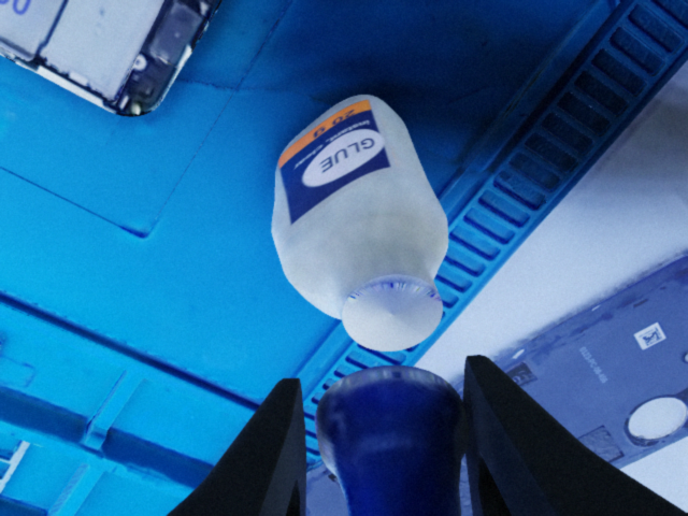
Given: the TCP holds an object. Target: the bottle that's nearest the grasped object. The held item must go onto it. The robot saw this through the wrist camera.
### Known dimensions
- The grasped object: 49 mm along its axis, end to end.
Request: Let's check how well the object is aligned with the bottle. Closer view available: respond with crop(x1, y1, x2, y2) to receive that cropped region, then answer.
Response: crop(200, 180, 520, 500)
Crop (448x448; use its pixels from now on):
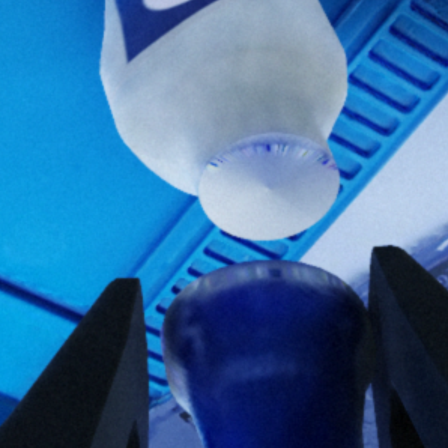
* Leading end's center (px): (264, 329)
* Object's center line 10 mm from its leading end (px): (275, 401)
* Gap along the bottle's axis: 21.4 mm
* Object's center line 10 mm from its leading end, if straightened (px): (277, 399)
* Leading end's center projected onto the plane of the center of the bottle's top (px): (241, 210)

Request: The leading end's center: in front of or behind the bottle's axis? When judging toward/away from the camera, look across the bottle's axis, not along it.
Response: Behind

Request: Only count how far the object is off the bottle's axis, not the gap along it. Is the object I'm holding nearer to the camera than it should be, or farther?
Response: It's farther than it should be.

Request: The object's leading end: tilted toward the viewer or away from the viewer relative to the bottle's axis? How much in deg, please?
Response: Toward, 1°
